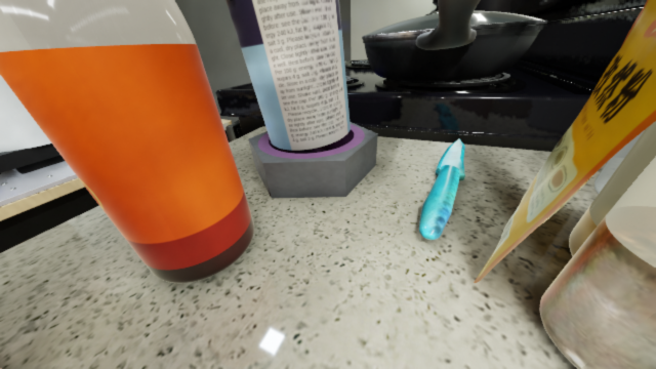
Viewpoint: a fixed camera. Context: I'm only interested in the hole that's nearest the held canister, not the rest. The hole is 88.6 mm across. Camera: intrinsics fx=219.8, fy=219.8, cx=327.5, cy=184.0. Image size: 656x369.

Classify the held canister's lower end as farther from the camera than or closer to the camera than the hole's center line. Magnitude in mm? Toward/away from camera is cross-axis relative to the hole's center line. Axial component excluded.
Unclear from this view: probably between 6 mm closer and 8 mm farther. A closer look or another angle would help.
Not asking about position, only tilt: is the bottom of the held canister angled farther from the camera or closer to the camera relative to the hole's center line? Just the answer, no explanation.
Farther
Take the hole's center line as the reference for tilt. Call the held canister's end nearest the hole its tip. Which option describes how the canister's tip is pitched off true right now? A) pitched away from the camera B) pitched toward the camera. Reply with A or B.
A
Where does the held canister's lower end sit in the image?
(310, 131)
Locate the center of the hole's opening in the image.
(311, 135)
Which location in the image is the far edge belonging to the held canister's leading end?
(308, 118)
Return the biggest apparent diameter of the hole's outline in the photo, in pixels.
86 px
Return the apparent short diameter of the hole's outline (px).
29 px
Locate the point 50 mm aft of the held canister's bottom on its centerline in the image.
(300, 80)
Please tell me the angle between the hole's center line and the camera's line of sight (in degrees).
71°
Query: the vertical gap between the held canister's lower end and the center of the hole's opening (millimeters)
4 mm
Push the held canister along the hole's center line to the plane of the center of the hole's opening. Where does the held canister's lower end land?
(310, 135)
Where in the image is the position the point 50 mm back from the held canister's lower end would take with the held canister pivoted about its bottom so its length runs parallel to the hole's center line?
(304, 79)
